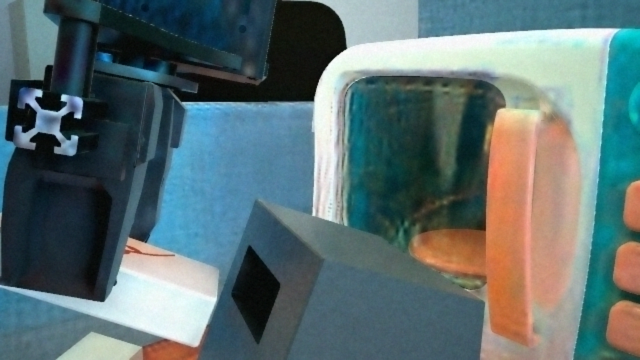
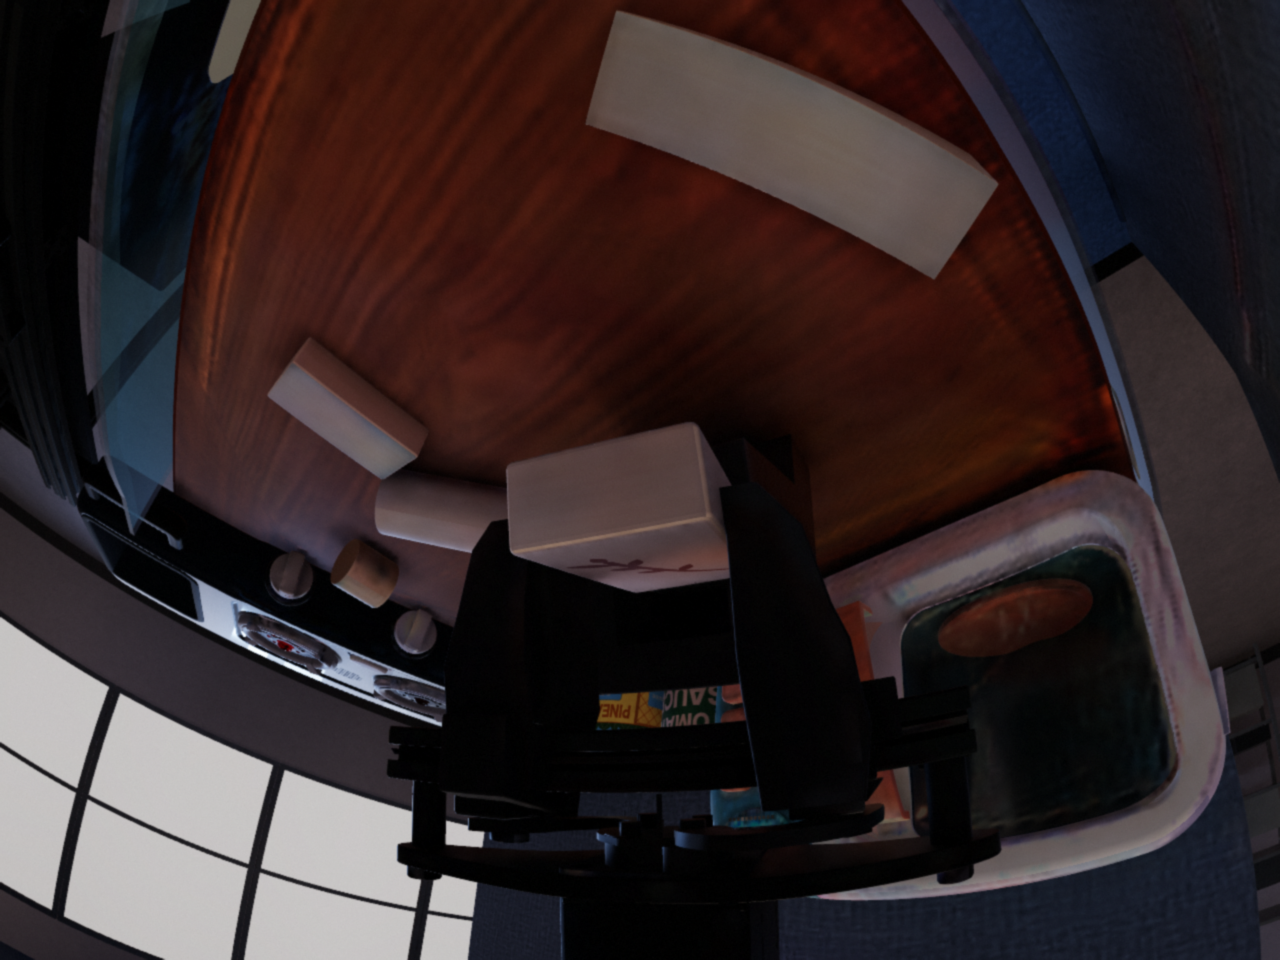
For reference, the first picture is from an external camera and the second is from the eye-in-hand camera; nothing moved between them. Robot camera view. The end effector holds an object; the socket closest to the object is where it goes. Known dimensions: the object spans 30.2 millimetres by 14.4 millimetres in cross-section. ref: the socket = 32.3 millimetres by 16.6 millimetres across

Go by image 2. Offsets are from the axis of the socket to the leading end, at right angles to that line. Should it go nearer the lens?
No
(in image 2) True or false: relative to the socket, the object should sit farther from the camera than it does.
True
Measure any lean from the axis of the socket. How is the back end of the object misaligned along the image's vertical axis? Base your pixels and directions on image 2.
Tilted up
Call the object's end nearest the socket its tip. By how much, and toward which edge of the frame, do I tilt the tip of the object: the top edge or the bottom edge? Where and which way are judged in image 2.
3° toward the top edge
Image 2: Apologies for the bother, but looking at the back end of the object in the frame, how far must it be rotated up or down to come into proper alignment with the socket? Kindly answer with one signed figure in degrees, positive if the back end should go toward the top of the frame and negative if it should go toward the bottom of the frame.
-3°
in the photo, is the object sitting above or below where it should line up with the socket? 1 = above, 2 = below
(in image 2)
1
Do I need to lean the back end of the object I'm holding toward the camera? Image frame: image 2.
No.
